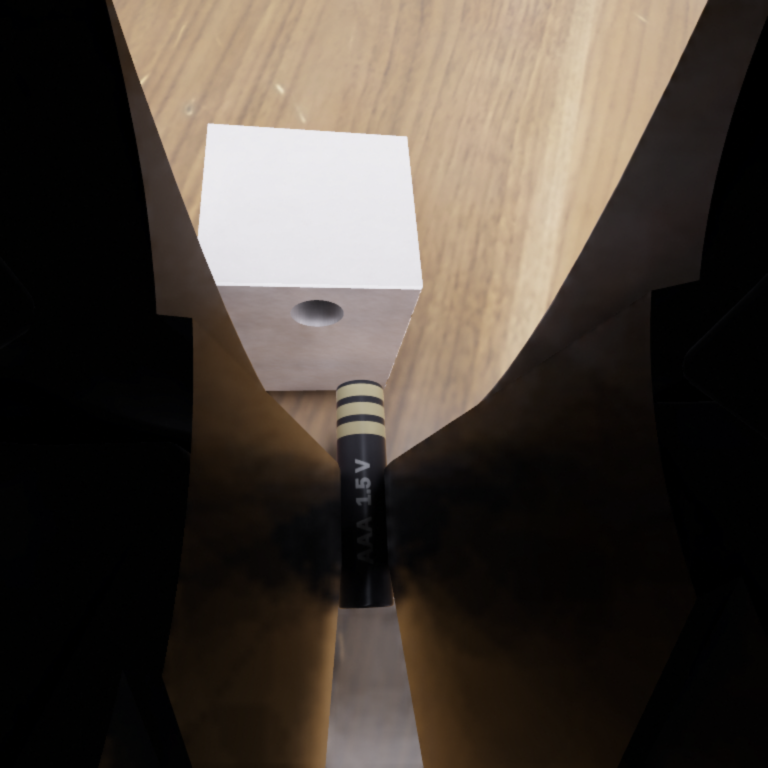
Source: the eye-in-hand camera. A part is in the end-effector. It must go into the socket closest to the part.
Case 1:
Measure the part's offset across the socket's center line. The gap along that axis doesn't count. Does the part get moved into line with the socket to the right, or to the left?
left
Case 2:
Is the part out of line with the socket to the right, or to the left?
right
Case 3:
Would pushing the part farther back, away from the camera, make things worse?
Yes
